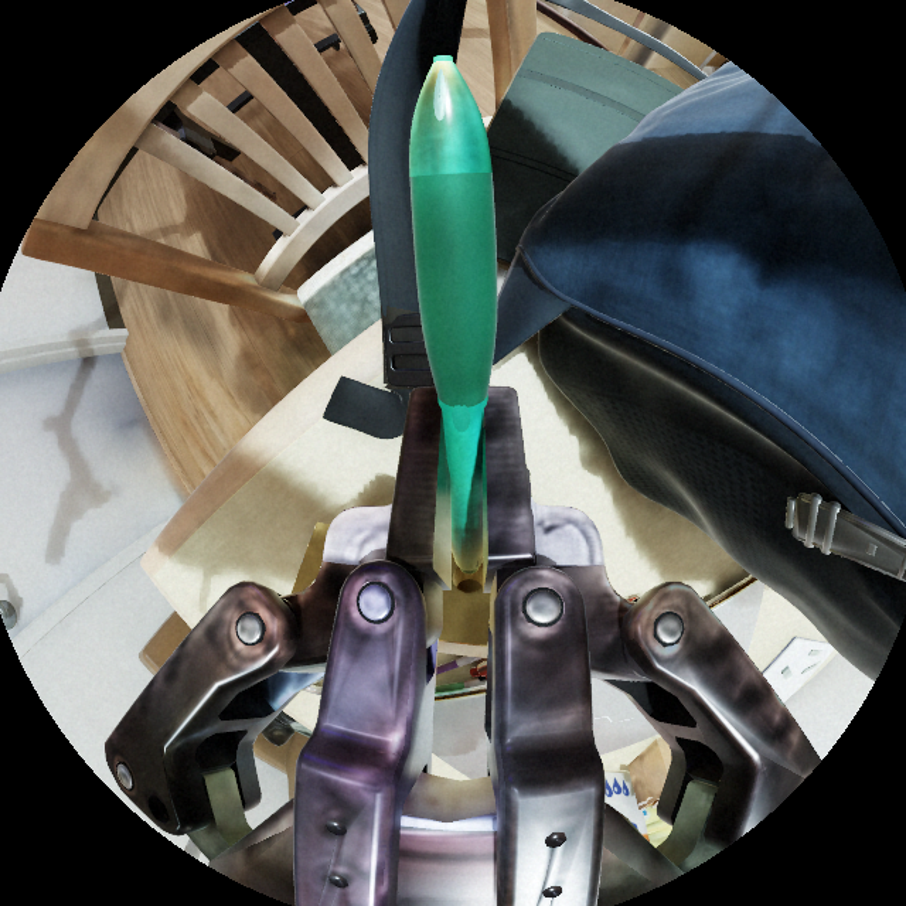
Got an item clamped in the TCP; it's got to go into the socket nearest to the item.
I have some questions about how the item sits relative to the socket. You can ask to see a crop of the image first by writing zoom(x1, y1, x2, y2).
zoom(420, 450, 570, 600)
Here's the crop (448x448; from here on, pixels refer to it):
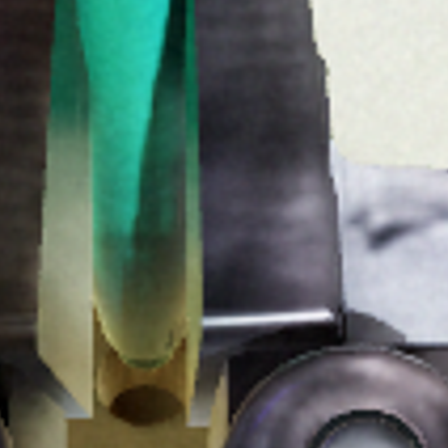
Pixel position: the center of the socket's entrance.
x=145, y=380
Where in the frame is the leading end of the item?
x=145, y=345
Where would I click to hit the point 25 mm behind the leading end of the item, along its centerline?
x=143, y=265
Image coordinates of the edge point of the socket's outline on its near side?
x=146, y=426
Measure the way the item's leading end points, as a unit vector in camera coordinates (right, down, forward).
[0.05, 0.66, 0.75]
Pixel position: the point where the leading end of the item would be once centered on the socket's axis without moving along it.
x=145, y=371
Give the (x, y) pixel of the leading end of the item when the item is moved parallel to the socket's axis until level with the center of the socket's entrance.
x=145, y=355
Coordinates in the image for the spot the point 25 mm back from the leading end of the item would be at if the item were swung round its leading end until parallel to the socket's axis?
x=144, y=265
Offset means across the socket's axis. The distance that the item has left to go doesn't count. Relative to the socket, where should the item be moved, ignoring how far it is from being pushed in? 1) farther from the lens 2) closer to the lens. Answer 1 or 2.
2
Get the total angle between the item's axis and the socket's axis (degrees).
0.3 degrees
